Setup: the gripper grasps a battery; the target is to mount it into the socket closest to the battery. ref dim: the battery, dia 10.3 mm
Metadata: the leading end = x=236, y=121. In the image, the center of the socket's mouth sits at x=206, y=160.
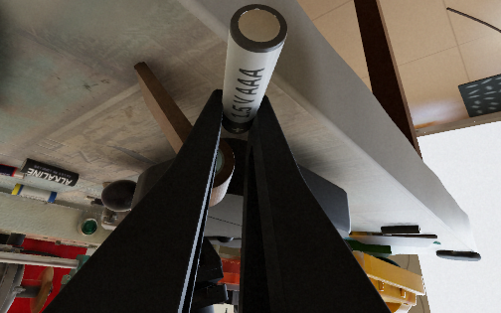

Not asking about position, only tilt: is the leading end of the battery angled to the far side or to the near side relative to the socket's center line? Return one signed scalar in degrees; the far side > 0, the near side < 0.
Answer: 5.6
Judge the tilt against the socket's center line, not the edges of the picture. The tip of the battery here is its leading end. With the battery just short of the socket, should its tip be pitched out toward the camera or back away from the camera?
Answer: Out toward the camera
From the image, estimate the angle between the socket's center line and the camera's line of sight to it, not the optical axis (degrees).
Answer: 20.0
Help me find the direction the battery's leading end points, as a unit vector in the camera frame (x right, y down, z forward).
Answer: [-0.06, 0.42, 0.90]
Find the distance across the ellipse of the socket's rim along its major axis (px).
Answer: 32
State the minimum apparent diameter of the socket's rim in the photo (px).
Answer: 30
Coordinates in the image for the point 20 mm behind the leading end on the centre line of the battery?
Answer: x=243, y=90
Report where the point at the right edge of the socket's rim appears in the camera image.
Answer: x=221, y=162
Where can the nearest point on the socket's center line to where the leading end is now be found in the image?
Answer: x=207, y=137
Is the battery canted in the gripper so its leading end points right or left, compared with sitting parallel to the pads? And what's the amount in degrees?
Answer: 0.1° right
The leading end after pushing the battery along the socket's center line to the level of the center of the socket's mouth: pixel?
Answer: x=229, y=145
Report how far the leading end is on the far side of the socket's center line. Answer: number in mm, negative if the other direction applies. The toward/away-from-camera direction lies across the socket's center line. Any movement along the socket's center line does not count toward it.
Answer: 7
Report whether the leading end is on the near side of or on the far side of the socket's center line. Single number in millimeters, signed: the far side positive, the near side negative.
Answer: 7
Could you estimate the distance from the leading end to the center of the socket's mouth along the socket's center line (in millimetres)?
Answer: 20
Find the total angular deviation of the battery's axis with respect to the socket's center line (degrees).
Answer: 5.7
